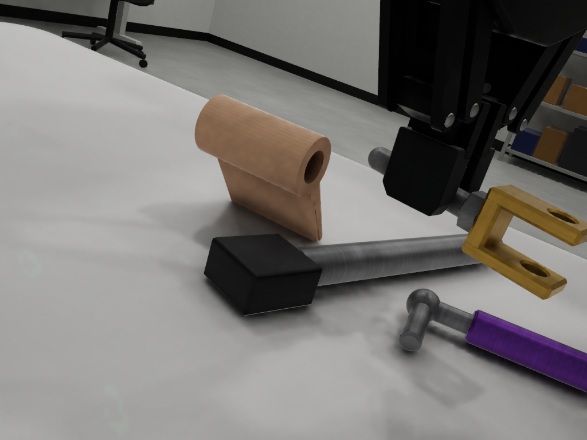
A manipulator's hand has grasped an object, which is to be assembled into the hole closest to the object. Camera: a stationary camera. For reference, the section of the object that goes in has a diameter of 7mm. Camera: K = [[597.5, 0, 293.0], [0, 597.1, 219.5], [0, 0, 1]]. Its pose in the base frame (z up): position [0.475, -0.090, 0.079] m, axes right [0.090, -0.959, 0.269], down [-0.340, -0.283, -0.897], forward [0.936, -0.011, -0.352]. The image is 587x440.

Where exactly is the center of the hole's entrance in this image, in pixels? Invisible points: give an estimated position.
(314, 167)
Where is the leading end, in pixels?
(371, 154)
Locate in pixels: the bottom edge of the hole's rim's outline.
(307, 183)
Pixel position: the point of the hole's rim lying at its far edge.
(320, 169)
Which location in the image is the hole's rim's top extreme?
(321, 150)
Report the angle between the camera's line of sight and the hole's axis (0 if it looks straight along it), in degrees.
66°
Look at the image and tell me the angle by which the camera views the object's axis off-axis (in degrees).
59°
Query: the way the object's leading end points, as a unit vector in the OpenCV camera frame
[-0.68, -0.48, 0.56]
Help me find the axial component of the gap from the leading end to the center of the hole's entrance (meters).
0.0149 m
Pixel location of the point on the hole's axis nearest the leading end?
(356, 185)
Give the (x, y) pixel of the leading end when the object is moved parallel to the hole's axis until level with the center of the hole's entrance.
(327, 136)
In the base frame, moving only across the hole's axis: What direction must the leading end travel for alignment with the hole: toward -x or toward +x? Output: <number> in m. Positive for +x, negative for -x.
-0.0028
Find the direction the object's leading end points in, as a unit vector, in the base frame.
[0.62, 0.78, 0.05]
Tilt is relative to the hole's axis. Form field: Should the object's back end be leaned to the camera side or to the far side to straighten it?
The back end should be leaned 12° to the far side.
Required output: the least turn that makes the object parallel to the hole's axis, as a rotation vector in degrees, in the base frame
[-2, 1, 13]
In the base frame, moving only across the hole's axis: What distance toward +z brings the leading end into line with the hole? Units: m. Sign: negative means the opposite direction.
-0.0097
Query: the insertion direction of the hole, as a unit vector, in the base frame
[0.43, 0.90, 0.00]
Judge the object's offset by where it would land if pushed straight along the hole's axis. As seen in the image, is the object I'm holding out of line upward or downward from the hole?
upward
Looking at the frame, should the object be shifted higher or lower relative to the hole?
Lower
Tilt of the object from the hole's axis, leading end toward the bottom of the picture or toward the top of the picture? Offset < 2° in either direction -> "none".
up
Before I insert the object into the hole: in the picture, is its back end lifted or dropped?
Dropped
